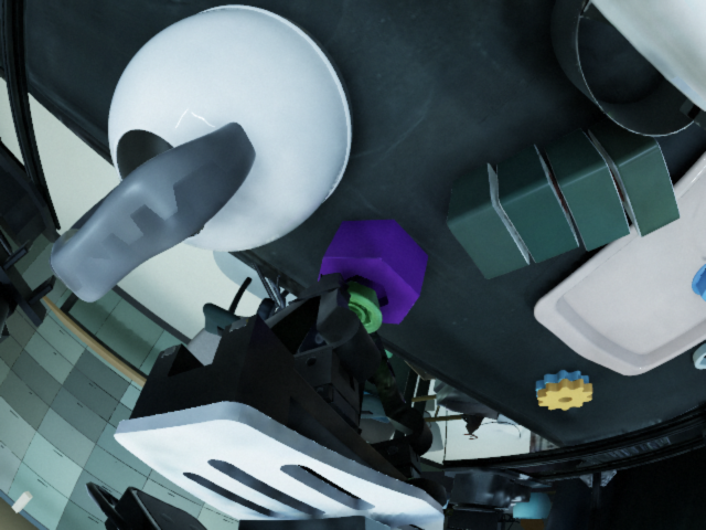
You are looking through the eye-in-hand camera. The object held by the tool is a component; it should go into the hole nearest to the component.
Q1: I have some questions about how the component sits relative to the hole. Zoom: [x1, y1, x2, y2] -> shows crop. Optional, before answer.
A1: [310, 220, 430, 340]
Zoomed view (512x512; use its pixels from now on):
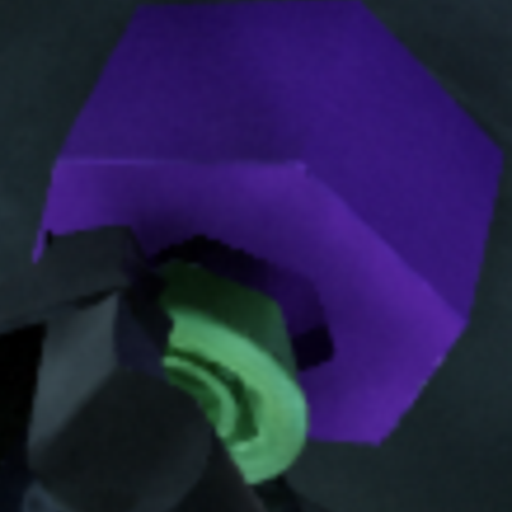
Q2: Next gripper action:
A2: Tilt the component's tail end 5° away from the viewer, pivoting on its leading end. Move the component 2 mm to the right and 3 mm toward the viewer. Then guide it straight in.
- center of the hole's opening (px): (230, 314)
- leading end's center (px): (203, 333)
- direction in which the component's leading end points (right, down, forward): [0.30, -0.63, 0.71]
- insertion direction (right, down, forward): [0.30, -0.70, 0.65]
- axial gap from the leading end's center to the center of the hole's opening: 2 mm
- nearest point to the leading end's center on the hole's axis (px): (224, 328)
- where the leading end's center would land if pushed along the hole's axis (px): (208, 319)
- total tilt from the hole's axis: 5°
